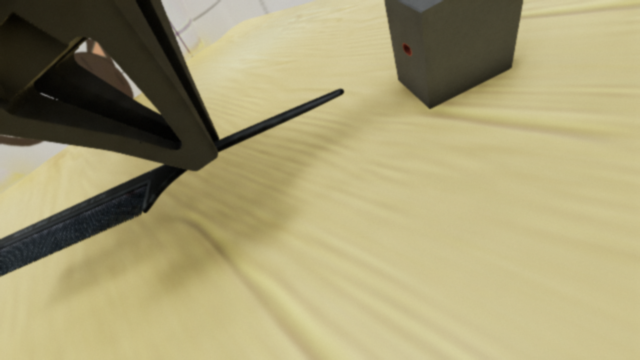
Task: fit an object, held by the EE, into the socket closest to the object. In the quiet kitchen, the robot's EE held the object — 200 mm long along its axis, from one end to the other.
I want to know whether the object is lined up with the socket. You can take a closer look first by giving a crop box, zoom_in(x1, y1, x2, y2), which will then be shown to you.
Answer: zoom_in(250, 0, 430, 180)
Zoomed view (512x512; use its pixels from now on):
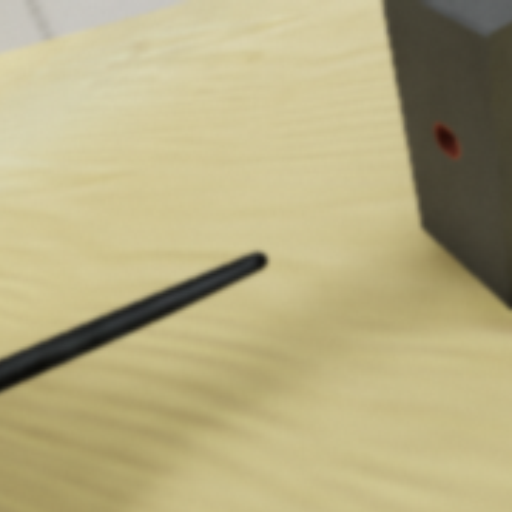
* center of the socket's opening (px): (446, 141)
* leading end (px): (266, 257)
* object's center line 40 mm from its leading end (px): (43, 355)
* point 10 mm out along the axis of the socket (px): (390, 170)
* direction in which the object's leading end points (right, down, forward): [0.92, -0.38, -0.08]
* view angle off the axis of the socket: 69°
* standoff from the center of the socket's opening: 34.5 mm
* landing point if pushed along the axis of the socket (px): (461, 154)
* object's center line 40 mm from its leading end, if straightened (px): (50, 370)

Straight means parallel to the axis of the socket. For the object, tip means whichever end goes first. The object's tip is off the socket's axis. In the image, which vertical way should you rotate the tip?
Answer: Up
